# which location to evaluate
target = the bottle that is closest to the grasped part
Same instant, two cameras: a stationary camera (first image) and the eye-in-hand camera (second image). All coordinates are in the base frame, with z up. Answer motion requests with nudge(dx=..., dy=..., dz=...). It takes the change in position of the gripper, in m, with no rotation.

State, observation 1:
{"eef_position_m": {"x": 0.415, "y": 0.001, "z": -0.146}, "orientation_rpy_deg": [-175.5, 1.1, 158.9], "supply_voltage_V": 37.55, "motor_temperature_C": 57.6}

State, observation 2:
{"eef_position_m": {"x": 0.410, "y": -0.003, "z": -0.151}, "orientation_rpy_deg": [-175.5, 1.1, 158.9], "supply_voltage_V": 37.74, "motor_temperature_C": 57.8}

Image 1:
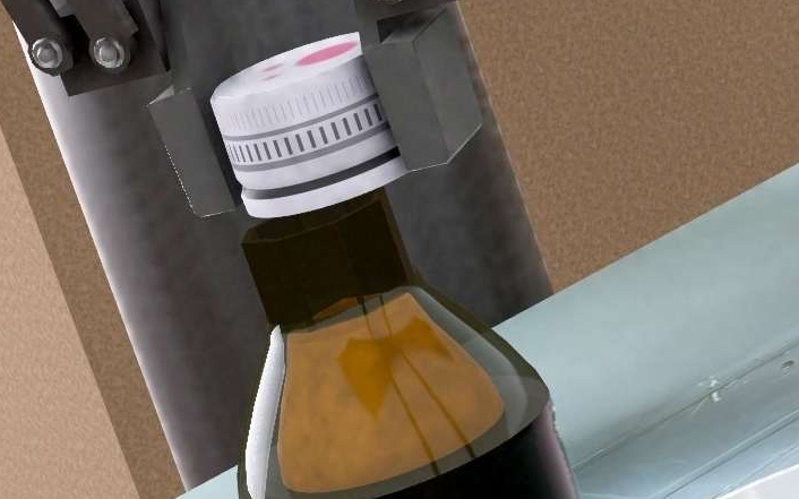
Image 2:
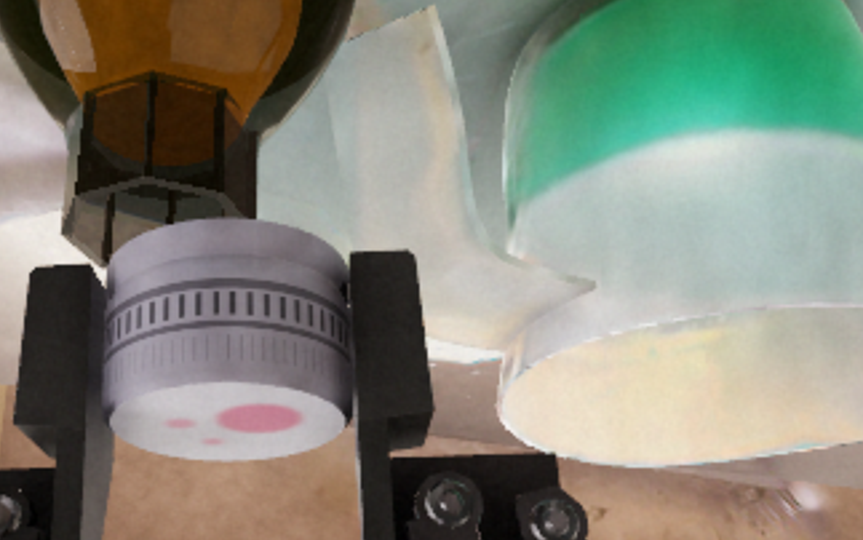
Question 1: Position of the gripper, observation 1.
{"x": 0.415, "y": 0.001, "z": -0.146}
